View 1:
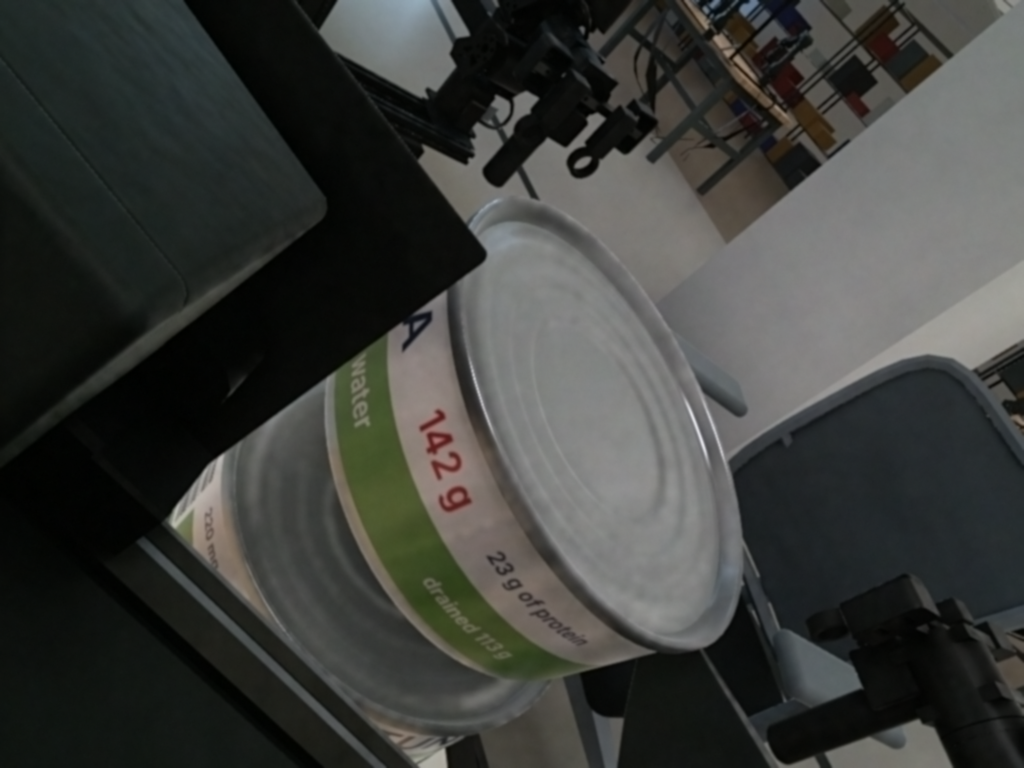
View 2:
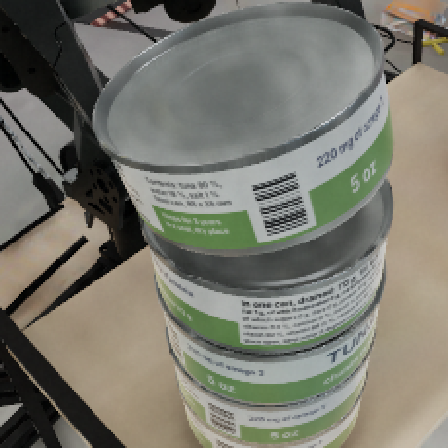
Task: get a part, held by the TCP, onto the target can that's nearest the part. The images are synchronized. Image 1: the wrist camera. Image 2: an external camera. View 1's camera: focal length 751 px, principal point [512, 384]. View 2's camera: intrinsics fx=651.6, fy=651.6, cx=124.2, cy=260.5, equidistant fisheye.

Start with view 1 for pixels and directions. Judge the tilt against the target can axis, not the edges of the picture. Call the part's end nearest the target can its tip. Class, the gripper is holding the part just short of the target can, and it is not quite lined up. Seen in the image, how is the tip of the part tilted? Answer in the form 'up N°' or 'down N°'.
up 11°
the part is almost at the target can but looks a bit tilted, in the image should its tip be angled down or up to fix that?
its tip should be angled down.
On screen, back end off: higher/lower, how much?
Lower, 11°
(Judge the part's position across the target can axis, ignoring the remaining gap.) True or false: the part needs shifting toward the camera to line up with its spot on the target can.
True
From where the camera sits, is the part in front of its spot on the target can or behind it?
behind
